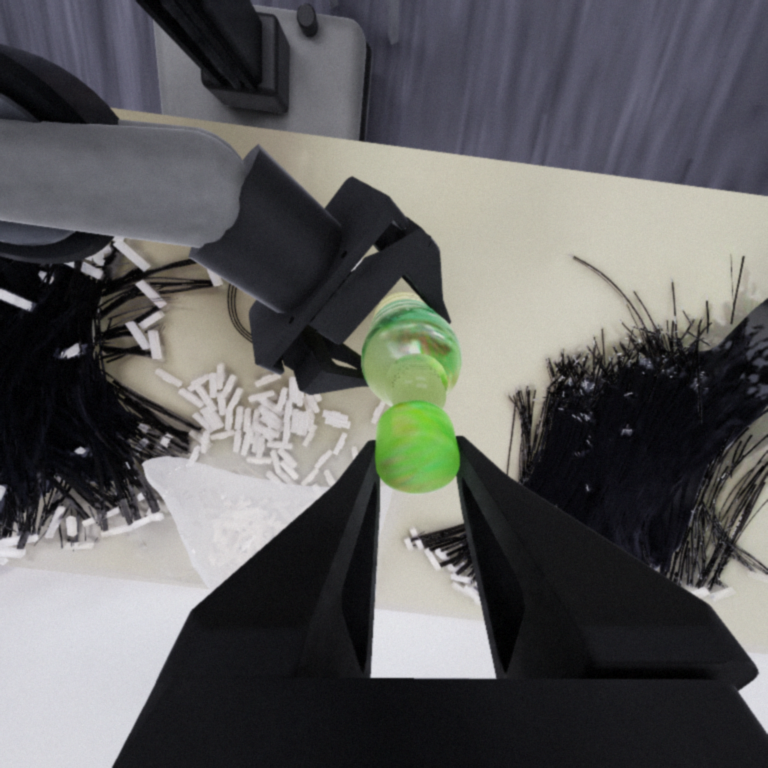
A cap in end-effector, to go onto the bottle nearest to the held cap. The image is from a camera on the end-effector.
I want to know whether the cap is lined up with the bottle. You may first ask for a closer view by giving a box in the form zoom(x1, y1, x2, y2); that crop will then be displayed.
zoom(310, 360, 460, 510)
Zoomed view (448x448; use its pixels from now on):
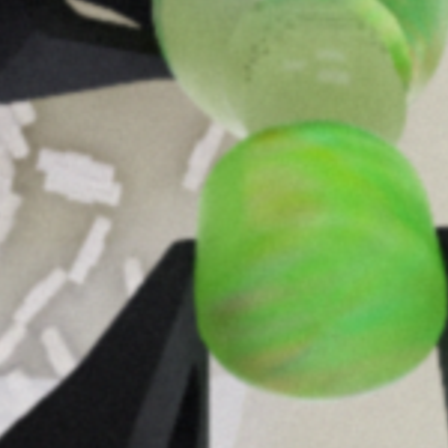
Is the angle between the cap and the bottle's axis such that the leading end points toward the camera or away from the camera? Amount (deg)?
toward, 10°
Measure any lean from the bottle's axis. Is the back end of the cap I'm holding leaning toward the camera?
No.
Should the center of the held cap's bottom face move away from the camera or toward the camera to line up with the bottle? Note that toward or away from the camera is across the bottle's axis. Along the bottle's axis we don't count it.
toward
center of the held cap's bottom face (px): (311, 212)
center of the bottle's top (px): (325, 112)
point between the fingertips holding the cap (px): (316, 270)
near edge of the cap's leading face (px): (295, 117)
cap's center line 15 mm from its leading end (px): (318, 293)
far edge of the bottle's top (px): (336, 186)
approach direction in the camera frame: [0.03, -0.34, 0.94]
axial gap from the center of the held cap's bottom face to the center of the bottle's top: 18.9 mm
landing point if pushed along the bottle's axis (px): (304, 152)
